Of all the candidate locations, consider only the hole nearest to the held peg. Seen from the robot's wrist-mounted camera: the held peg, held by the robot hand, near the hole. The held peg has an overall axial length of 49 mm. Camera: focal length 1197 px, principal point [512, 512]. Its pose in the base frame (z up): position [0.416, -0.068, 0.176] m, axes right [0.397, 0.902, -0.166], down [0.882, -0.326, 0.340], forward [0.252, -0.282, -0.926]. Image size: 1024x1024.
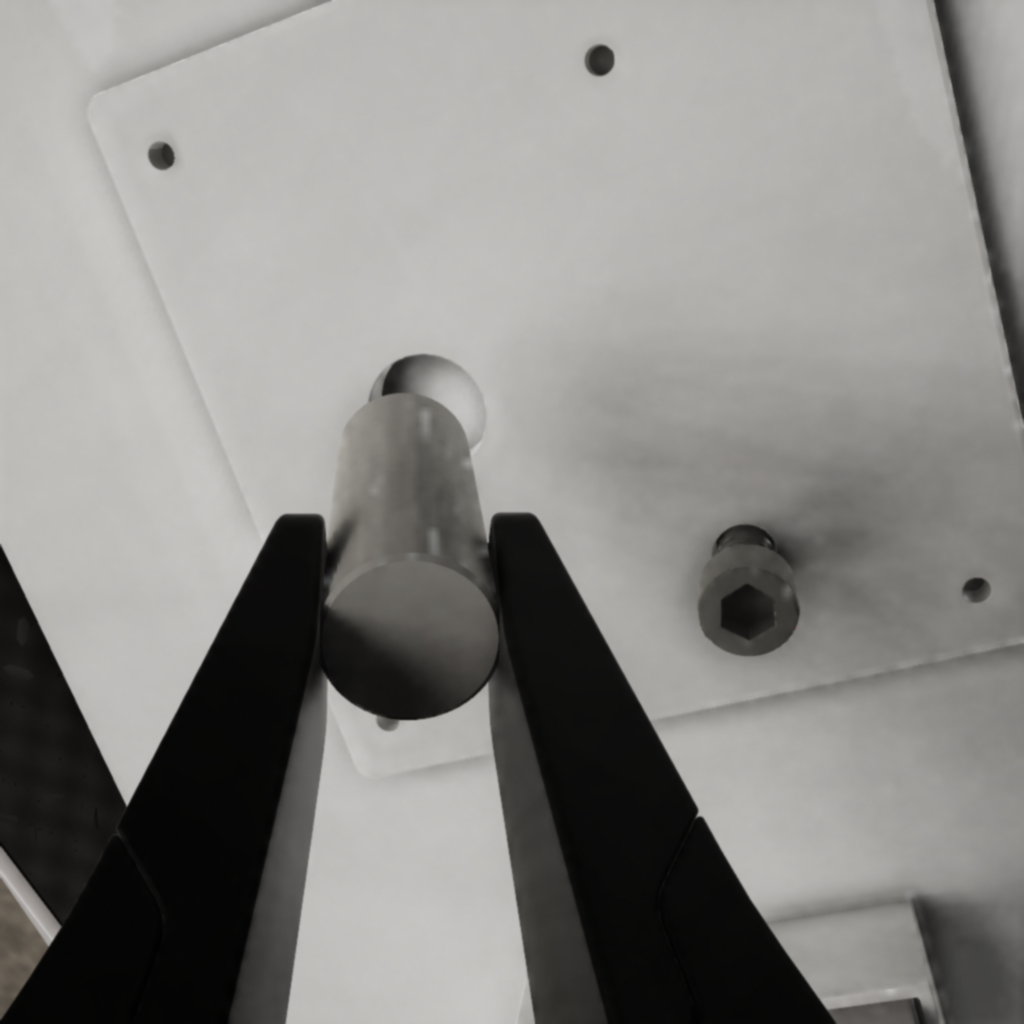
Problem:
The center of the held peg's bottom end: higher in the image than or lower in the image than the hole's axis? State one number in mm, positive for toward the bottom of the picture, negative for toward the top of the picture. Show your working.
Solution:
Leading end at [403, 454], hole at [427, 414]
Gap along the axis ≈ 24.2 mm
Pushed straight in, it lands at [446, 404]
Its miss has a component of 10.5 px toward the top of the picture
Scale that way ≈ 6.79 px/mm
Offset = 10.5 / 6.79 = 1.5 mm
Final answer: -1.5
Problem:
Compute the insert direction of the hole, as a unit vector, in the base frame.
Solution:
[0.00, 0.00, -1.00]
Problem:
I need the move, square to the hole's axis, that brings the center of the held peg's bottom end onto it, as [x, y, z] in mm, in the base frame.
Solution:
[0.3, -3.2, 0.0]
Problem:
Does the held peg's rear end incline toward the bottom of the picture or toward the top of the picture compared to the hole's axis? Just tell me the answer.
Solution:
Down
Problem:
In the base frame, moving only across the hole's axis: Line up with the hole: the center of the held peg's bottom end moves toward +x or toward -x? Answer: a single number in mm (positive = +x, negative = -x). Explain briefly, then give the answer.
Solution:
Move to the right ≈ -2.8 mm, along [0.40, 0.92, 0.00]
Move toward the bottom of the picture ≈ 1.5 mm, along [0.92, -0.40, 0.00]
x: -2.8 × 0.4 + 1.5 × 0.92 = 0.3 mm
Final answer: +0.3
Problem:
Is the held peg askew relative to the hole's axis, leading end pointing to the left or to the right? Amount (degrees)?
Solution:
Left, 15 deg
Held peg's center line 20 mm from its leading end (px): [406, 514]
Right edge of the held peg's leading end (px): [469, 452]
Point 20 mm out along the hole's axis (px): [390, 455]
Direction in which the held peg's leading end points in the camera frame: [-0.09, -0.37, 0.92]
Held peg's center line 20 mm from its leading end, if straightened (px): [357, 509]
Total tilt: 15 deg
